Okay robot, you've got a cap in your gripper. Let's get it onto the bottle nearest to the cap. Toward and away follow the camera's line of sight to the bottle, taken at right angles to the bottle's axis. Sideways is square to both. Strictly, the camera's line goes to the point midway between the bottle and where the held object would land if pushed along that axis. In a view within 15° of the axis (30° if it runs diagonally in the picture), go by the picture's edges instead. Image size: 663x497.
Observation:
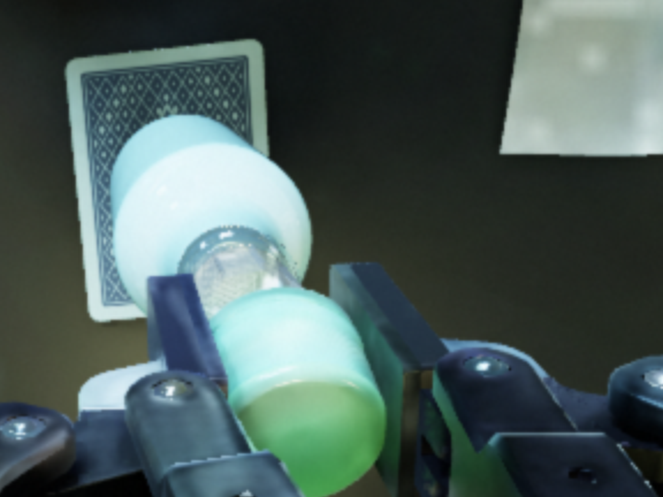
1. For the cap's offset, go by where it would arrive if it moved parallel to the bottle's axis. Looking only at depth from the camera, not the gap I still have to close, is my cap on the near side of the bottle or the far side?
It's on the near side.
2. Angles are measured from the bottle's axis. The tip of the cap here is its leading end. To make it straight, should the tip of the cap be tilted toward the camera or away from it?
The tip should be tilted 16° away from the camera.
